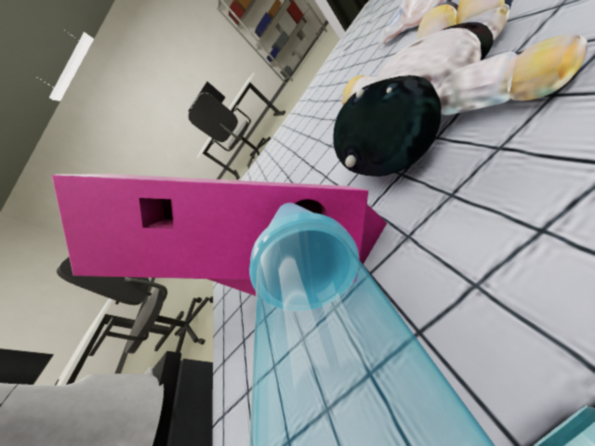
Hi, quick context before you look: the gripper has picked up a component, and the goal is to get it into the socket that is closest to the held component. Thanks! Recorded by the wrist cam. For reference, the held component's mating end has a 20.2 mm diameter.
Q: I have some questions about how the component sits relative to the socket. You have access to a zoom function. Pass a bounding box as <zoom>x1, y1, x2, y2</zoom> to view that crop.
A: <zoom>210, 170, 350, 310</zoom>
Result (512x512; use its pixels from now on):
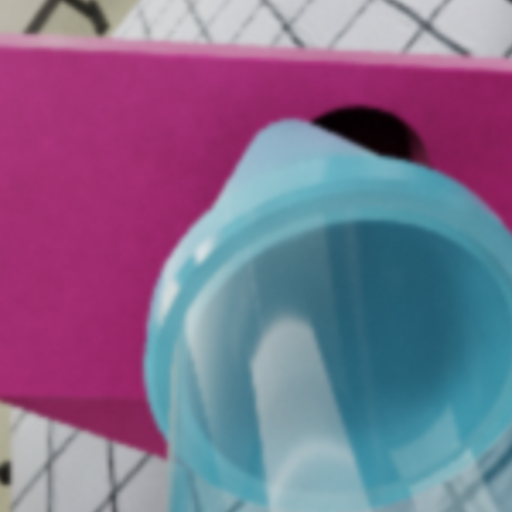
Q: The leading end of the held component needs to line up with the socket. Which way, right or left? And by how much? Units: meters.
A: Right, 0.009 m
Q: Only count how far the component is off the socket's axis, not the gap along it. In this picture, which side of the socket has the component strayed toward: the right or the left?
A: It has strayed toward the left.
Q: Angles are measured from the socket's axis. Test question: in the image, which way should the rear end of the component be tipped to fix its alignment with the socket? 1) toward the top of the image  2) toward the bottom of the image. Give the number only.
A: 1
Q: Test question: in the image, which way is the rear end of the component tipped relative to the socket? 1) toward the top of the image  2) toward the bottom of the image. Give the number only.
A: 2
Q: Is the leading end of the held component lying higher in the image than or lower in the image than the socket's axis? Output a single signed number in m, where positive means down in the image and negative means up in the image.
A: -0.004
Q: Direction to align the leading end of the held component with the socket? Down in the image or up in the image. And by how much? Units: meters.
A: Down, 0.004 m
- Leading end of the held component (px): (289, 158)
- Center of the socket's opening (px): (357, 181)
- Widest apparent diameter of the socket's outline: 152 px
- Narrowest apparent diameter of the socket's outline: 146 px
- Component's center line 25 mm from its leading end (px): (316, 245)
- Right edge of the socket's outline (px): (432, 180)
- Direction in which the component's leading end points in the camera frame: [-0.15, -0.41, 0.90]
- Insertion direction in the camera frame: [-0.05, -0.23, 0.97]
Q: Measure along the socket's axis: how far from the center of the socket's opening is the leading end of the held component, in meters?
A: Unclear when looking along the axis: probably 0.000 to 0.010 m. A look from the side would settle it.
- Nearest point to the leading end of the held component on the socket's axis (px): (358, 184)
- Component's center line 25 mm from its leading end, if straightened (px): (291, 204)
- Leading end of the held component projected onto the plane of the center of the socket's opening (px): (289, 155)
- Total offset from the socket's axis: 0.010 m
